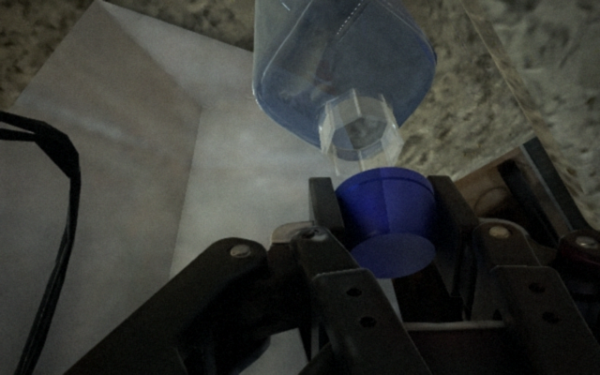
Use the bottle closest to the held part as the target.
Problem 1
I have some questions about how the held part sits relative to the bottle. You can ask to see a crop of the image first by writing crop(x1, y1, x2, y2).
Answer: crop(220, 40, 480, 300)
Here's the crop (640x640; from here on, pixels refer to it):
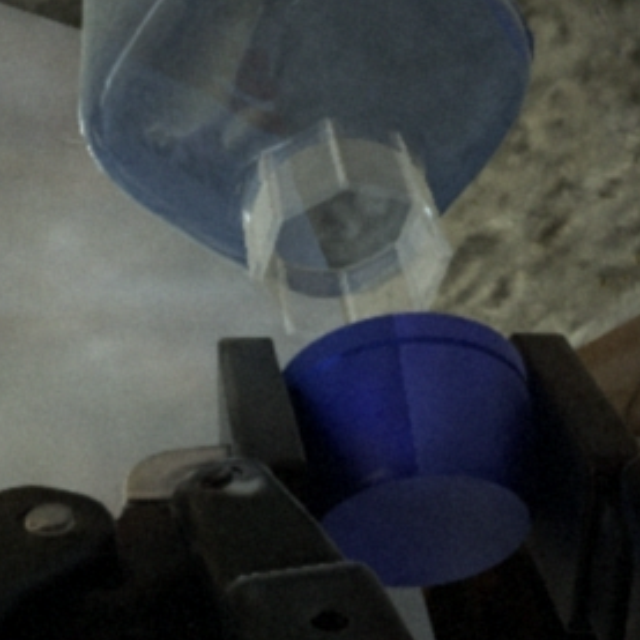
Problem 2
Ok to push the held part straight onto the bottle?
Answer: Not yet. Swing the held part's rear end 4.3 degrees right and 13.5 degrees to the near side, pivoting on its leading end. Shift the held part 1.6 mm left and 10.8 mm to the near side. Then push it straight on.
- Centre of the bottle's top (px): (352, 268)
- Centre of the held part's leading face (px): (396, 388)
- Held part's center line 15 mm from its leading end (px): (413, 487)
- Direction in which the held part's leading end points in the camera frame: [-0.03, -0.78, 0.62]
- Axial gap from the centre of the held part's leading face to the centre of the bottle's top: 12.7 mm
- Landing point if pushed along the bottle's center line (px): (381, 329)
